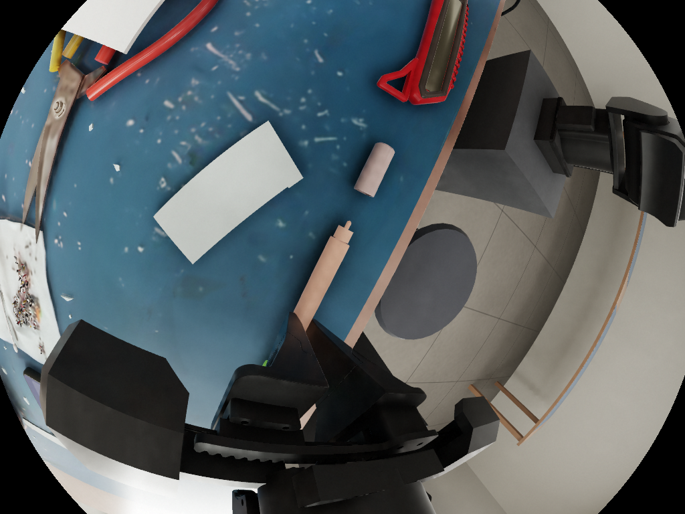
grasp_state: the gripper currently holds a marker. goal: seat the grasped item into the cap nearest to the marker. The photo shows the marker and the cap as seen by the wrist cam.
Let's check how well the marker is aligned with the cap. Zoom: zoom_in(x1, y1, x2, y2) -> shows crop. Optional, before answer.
zoom_in(280, 160, 400, 280)
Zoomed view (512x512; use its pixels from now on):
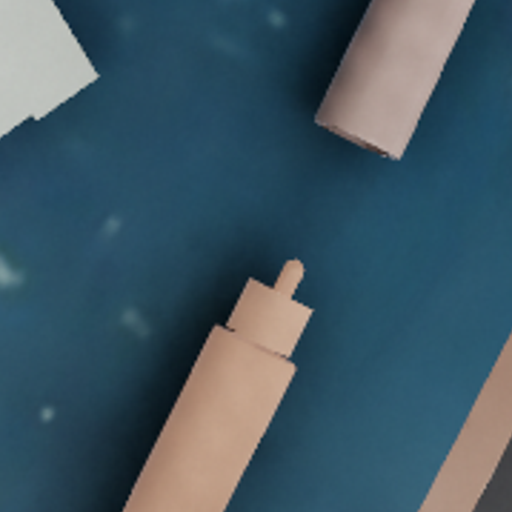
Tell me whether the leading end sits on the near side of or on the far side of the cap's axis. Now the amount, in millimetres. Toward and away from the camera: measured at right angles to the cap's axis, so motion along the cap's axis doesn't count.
Unclear from this view: somewhere between 8.0 mm to the near side and 11.0 mm to the far side. A closer look or another angle would help.
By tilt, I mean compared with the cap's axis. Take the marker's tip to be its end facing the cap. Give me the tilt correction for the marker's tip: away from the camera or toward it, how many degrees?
Toward the camera, 4°
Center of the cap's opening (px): (355,139)
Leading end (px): (298,260)
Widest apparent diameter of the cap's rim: 76 px
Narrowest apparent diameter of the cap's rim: 6 px
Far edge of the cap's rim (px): (354,142)
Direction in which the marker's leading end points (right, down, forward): [0.45, -0.89, -0.11]
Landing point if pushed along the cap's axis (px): (356,140)
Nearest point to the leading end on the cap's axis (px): (298,260)
